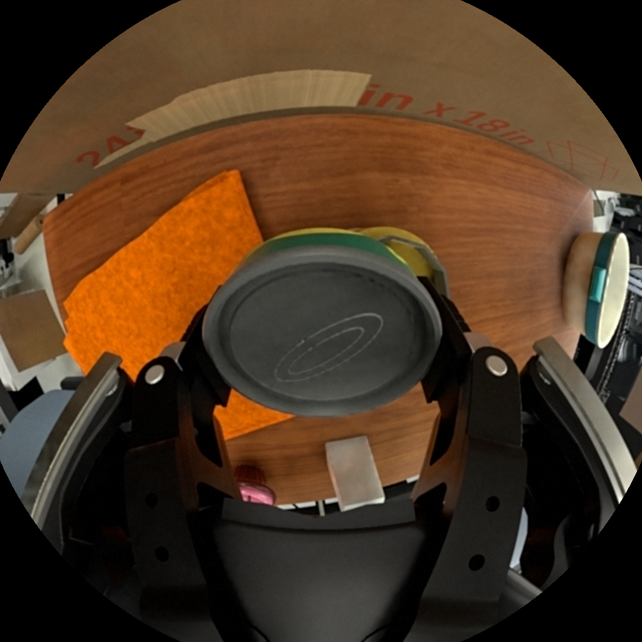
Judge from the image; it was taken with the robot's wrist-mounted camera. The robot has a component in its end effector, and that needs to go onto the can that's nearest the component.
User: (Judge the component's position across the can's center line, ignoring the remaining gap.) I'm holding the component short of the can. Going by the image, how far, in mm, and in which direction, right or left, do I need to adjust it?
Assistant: 30.6 mm, right
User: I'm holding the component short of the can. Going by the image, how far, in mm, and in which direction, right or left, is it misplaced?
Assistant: 30.6 mm, left
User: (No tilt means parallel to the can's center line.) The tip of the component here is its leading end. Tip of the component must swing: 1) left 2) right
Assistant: 1
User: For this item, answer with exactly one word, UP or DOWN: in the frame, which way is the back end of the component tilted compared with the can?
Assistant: DOWN
